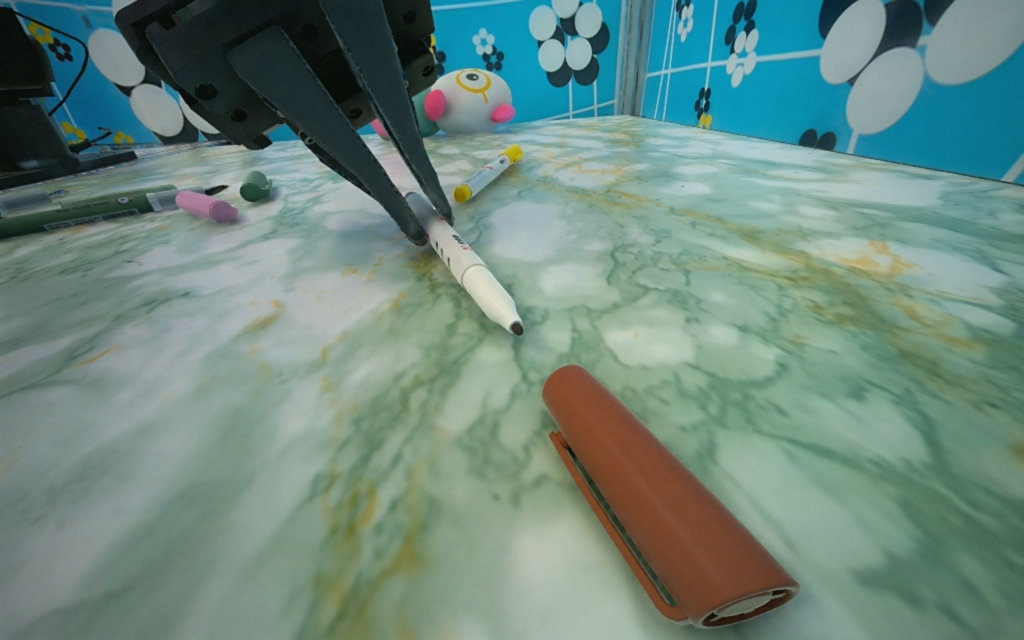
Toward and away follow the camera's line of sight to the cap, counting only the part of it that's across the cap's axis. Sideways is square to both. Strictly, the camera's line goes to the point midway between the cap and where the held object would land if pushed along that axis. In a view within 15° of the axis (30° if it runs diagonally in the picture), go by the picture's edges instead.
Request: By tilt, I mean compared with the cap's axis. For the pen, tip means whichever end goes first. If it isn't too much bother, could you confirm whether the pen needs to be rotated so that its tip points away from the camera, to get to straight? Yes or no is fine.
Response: No
